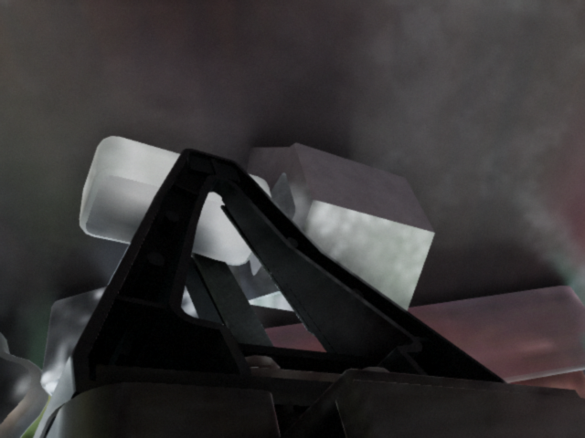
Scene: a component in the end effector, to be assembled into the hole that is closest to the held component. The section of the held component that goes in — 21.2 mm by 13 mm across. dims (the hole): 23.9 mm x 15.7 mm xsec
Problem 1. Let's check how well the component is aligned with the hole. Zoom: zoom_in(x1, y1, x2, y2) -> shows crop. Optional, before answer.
zoom_in(10, 60, 300, 350)
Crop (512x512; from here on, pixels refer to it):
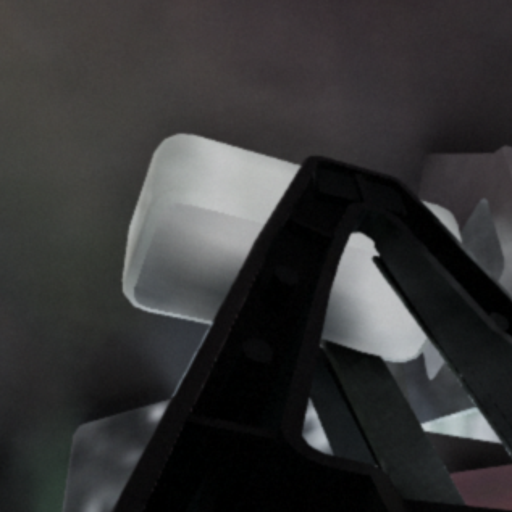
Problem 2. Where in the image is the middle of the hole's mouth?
(456, 289)
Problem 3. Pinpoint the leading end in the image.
(440, 291)
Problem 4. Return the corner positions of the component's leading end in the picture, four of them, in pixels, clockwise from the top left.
(462, 215), (477, 277), (418, 366), (408, 302)
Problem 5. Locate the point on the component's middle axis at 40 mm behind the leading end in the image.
(158, 222)
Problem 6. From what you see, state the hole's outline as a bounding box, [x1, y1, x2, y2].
[414, 192, 507, 384]
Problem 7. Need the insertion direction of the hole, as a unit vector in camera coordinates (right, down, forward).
[0.87, 0.22, 0.45]
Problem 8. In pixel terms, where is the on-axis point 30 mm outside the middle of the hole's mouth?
(248, 240)
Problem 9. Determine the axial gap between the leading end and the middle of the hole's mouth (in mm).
1 mm
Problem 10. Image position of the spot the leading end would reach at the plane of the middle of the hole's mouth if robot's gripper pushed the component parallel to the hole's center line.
(444, 292)
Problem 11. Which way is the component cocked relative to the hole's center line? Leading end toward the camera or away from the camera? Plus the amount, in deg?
0°
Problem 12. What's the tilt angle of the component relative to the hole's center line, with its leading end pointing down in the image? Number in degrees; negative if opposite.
0
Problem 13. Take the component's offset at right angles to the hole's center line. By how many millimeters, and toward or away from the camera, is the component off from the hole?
4 mm away from the camera.
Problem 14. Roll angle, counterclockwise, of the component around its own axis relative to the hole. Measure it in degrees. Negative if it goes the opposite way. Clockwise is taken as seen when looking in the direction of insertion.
-1
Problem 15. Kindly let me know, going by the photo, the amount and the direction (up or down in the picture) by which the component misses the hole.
Down, 1 mm
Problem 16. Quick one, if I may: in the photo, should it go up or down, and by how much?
Up, 1 mm
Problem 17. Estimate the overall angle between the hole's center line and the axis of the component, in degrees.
0°
